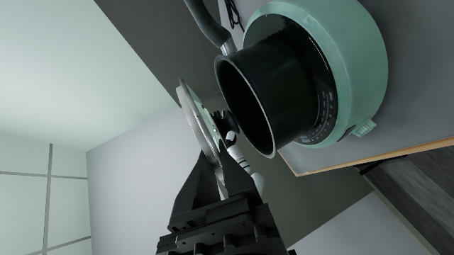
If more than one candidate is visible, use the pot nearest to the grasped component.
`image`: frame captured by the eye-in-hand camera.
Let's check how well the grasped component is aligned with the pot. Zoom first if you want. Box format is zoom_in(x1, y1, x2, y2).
zoom_in(150, 0, 370, 220)
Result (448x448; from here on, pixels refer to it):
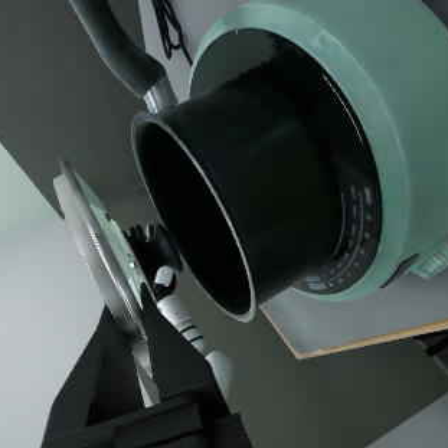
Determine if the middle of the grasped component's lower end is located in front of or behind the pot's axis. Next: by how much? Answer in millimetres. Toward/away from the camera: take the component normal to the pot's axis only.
Hard to tell from this view: somewhere between 18.0 mm in front and 4.0 mm behind. A closer look or another angle would help.
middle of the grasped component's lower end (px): (172, 246)
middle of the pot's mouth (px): (186, 225)
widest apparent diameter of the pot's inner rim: 216 px
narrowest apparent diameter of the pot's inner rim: 56 px
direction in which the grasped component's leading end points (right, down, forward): [0.89, -0.44, 0.12]
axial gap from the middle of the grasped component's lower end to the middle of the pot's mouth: 19.3 mm
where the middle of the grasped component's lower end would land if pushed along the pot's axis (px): (192, 235)
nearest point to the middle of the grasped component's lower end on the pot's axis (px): (167, 236)
